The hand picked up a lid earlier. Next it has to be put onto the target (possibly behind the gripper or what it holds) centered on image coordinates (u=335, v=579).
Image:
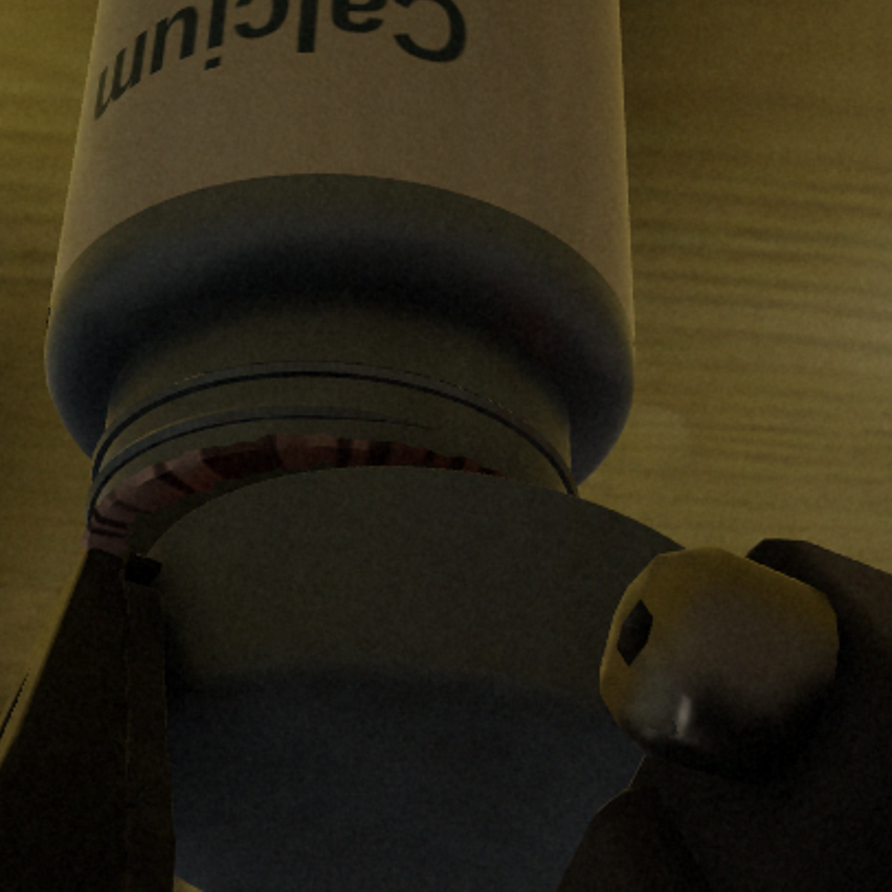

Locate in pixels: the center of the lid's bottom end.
(451, 649)

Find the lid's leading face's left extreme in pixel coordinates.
(136, 608)

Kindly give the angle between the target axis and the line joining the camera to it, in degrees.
61 degrees

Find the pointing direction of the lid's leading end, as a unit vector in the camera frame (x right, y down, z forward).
[0.09, -0.79, 0.60]

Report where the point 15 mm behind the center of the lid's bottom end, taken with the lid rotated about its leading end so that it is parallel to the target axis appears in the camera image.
(448, 827)

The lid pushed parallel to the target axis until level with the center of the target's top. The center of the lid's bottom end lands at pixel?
(452, 583)

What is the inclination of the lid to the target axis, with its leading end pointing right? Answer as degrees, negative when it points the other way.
7

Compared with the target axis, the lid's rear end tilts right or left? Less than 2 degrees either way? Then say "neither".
Left

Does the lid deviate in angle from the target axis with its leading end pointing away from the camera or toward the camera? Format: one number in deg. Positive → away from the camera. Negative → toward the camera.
3

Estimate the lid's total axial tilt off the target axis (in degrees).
7 degrees
